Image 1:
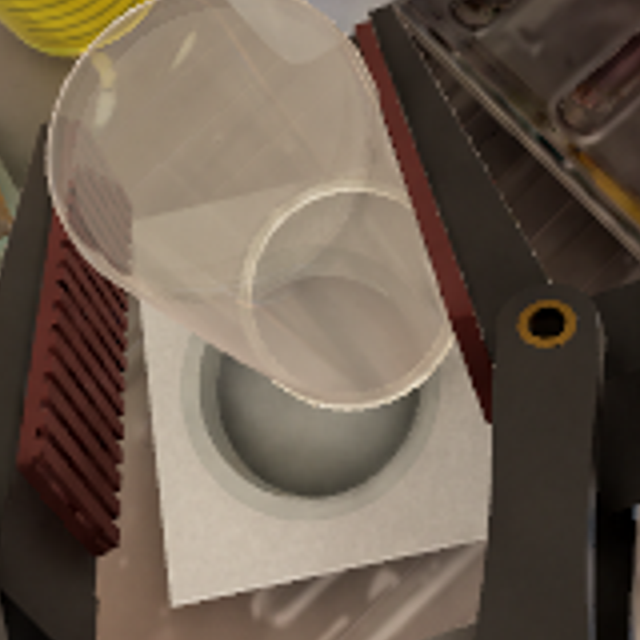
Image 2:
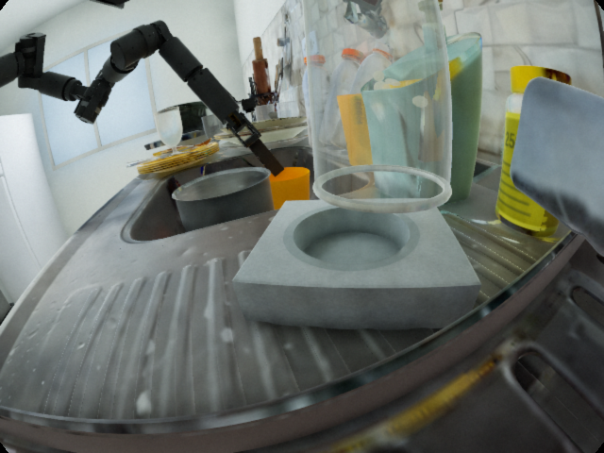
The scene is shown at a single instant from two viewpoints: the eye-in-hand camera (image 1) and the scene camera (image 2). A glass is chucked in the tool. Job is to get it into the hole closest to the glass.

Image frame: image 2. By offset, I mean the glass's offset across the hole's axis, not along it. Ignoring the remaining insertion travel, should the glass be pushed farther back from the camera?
Yes.
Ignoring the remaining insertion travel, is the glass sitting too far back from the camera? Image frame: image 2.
No.
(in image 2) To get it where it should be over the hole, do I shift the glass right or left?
left
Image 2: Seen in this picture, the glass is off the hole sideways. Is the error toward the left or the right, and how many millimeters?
Toward the right, 15.7 mm
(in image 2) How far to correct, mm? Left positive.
15.7 mm
